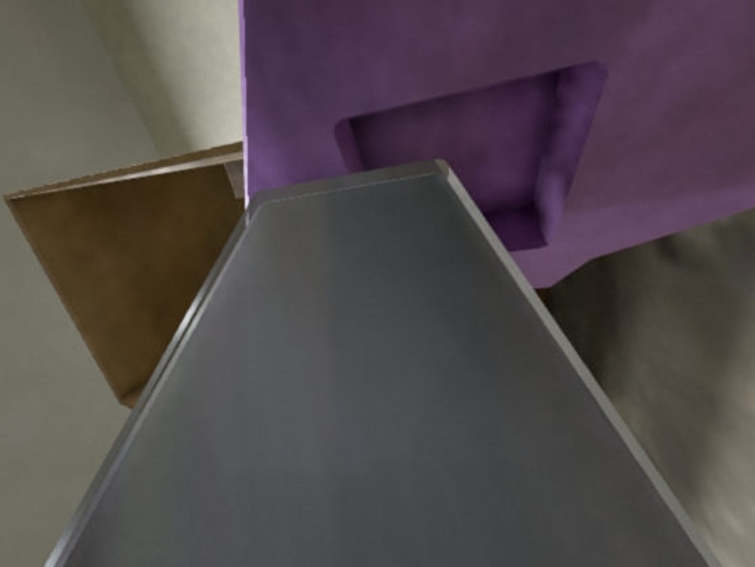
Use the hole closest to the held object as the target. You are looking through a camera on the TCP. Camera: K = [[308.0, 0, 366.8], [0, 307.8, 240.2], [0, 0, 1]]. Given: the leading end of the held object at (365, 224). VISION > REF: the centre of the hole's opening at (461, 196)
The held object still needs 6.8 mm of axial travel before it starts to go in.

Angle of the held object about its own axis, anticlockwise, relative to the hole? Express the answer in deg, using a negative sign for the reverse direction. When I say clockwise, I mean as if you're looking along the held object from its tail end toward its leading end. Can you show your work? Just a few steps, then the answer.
Across its leading end, its midline runs from (289, 236) to (447, 212)
Matched to the hole, that would run from (291, 237) to (447, 210)
So it's rolled about 3° clockwise
So: -3
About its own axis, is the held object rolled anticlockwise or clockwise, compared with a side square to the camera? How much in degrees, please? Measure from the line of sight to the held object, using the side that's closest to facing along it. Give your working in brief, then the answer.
Across its leading end, its midline runs from (289, 236) to (447, 212)
Square to the camera, that would run from (285, 230) to (445, 218)
So it's rolled about 9° anticlockwise
So: 9° anticlockwise
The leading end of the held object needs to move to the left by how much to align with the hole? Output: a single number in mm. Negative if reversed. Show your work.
Leading end at (365, 224), hole at (461, 196)
Gap along the axis ≈ 6.8 mm
Pushed straight in, it lands at (366, 199)
Its miss has a component of 94.5 px to the left
Scale that way ≈ 5.2 px/mm
Offset = 94.5 / 5.2 = 18.2 mm
So: -18.2
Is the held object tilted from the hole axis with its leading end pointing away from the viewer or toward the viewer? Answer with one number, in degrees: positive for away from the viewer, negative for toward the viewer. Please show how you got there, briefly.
If it were straight, the held object would be seen about 48° from end-on
It's seen about 62° from end-on
Its tail end leans 62 - 48 = 14° away from the viewer, so its leading end points toward the viewer
So: -14
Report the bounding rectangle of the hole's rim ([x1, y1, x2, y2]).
[329, 56, 614, 267]
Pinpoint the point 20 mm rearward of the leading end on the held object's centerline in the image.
(373, 337)
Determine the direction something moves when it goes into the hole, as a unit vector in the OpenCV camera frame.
[0.02, -0.77, 0.63]
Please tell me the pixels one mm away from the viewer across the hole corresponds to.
3.8
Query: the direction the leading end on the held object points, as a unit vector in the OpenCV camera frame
[-0.06, -0.90, 0.43]
